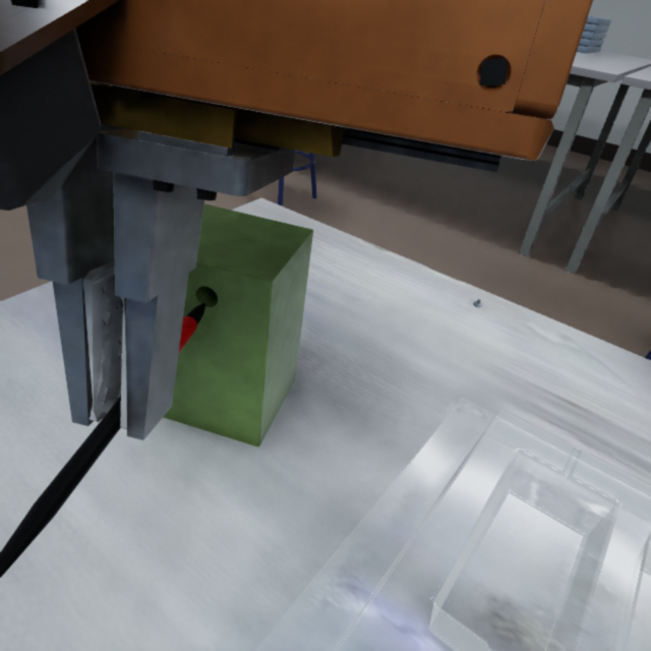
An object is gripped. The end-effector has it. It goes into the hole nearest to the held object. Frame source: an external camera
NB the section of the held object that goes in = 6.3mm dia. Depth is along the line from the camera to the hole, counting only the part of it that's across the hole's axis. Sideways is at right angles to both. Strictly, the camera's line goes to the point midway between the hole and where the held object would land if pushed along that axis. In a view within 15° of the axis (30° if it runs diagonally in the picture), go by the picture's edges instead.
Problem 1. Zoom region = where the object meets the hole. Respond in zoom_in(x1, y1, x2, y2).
zoom_in(140, 240, 250, 350)
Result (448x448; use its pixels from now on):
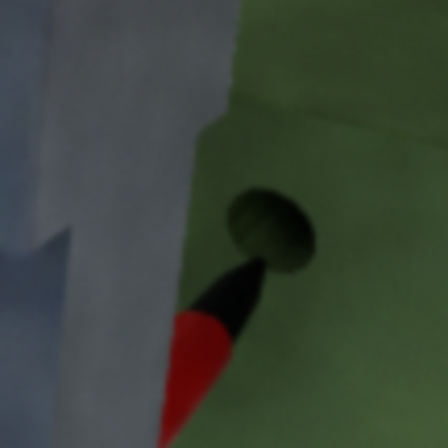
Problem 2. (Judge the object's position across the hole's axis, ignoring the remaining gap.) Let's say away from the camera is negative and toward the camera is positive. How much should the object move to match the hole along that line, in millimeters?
+1.9 mm
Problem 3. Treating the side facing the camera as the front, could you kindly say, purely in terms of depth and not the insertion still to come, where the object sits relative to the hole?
Behind it
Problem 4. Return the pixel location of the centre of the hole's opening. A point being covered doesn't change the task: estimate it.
(271, 231)
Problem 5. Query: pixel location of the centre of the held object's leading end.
(260, 262)
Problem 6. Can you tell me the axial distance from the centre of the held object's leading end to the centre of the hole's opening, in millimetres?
1.6
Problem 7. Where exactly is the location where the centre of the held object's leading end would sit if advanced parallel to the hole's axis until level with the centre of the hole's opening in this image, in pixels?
(269, 253)
